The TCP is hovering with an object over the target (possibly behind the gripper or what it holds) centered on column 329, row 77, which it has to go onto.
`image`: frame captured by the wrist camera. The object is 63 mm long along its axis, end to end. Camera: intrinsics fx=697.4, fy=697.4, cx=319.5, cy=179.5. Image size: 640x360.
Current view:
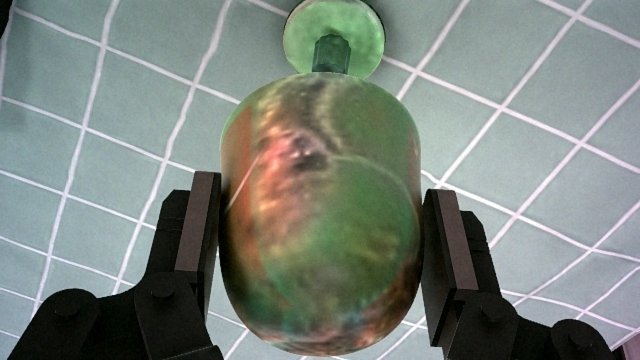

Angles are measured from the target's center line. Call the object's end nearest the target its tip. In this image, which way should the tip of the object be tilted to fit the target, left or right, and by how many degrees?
Right, 5 degrees
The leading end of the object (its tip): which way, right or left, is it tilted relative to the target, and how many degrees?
Left, 5°
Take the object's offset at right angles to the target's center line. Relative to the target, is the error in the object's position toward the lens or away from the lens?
Toward the lens
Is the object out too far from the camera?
No
